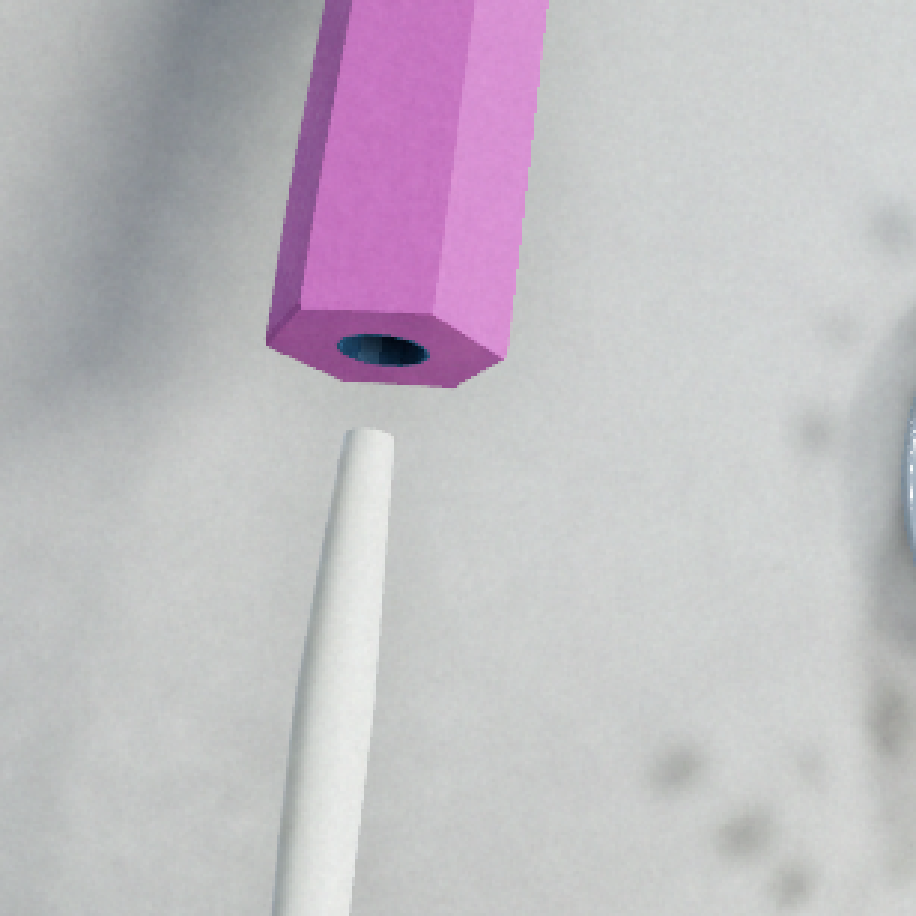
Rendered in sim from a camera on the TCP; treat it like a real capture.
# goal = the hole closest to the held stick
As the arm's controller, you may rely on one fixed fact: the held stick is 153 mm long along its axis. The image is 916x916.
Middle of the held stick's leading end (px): (369, 431)
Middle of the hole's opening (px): (383, 350)
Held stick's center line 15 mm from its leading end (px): (340, 653)
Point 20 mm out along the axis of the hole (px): (345, 646)
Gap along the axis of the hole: 6 mm
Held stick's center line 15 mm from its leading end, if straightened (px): (341, 656)
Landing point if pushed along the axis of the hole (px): (380, 352)
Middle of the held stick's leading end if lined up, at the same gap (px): (372, 430)

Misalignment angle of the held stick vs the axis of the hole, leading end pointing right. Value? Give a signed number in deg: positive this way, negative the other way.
0

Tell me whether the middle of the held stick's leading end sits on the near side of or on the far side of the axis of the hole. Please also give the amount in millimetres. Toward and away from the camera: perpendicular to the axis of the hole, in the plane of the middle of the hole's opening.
0 mm

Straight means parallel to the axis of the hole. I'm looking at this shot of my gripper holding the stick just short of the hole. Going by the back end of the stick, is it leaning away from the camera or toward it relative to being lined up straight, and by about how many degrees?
Toward the camera, 5°

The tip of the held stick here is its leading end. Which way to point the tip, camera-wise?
Toward the camera.
